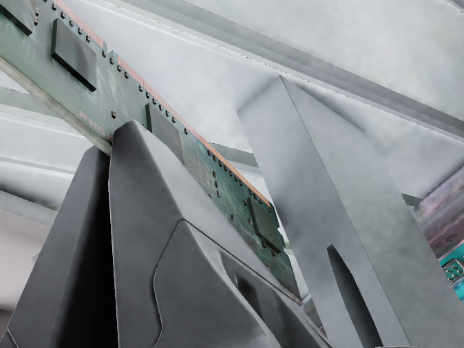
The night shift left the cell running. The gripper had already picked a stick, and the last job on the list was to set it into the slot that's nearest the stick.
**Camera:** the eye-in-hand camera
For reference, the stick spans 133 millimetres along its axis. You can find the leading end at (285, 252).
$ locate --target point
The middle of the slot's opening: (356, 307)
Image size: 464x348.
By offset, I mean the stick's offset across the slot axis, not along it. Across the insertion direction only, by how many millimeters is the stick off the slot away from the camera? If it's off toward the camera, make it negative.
+20.6 mm

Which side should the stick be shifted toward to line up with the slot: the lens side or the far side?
the lens side

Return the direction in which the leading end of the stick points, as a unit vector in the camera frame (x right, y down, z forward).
[0.53, 0.56, 0.64]

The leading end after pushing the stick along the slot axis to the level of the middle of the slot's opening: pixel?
(293, 255)

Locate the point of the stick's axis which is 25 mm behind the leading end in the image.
(225, 199)
